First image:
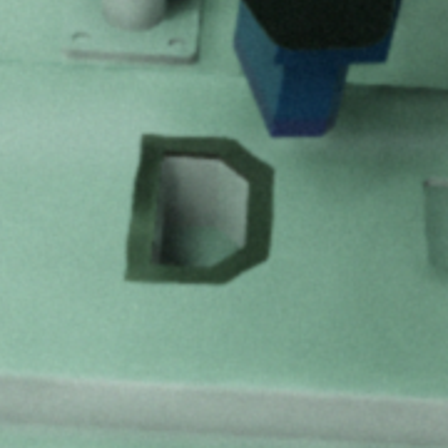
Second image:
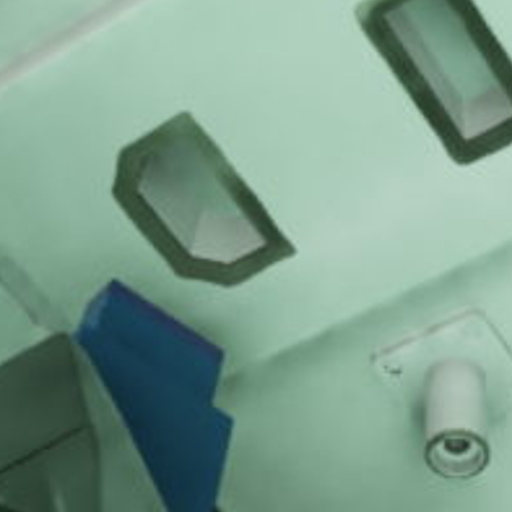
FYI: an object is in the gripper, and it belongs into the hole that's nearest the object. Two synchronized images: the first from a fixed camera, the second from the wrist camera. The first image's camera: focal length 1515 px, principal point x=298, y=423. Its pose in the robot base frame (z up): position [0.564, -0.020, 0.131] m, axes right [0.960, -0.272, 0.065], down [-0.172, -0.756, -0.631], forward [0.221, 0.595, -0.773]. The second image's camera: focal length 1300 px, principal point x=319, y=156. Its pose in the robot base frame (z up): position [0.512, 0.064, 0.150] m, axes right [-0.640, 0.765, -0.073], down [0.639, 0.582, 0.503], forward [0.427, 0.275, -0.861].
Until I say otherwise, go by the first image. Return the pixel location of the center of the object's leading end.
x=285, y=89
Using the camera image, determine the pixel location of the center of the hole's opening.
x=202, y=209
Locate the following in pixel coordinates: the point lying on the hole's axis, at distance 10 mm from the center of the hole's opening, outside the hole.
x=203, y=138
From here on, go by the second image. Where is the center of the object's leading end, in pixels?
x=152, y=331
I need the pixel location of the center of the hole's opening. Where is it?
x=193, y=209
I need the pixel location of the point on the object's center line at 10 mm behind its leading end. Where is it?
x=132, y=393
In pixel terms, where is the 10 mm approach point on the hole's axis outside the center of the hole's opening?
x=180, y=255
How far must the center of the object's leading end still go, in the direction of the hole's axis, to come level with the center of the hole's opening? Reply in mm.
12.2 mm
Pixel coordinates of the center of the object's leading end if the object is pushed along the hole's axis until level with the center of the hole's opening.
x=169, y=272
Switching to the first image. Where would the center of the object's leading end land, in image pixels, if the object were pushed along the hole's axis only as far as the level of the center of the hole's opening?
x=279, y=175
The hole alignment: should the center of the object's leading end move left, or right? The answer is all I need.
left
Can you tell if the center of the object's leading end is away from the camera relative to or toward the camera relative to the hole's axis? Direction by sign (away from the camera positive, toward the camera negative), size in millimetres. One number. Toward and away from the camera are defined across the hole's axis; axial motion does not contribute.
6.2
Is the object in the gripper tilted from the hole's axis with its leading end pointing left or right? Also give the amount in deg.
left, 6°
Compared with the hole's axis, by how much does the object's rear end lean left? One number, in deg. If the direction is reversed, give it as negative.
-6
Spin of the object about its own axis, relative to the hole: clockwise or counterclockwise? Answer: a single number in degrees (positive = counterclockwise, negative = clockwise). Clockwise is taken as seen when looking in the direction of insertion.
18
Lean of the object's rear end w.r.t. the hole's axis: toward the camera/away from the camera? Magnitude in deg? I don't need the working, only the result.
away, 4°
